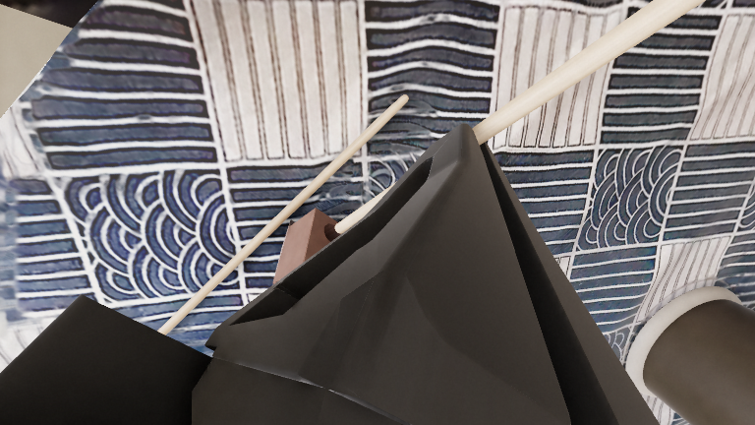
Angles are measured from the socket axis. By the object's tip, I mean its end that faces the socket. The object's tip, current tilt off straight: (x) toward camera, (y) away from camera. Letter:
y
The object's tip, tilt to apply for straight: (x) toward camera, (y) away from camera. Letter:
x
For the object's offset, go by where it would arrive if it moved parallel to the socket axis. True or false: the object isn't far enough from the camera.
True
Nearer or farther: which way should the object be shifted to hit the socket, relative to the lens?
Farther
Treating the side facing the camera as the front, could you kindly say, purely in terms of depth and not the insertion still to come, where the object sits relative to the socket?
In front of it
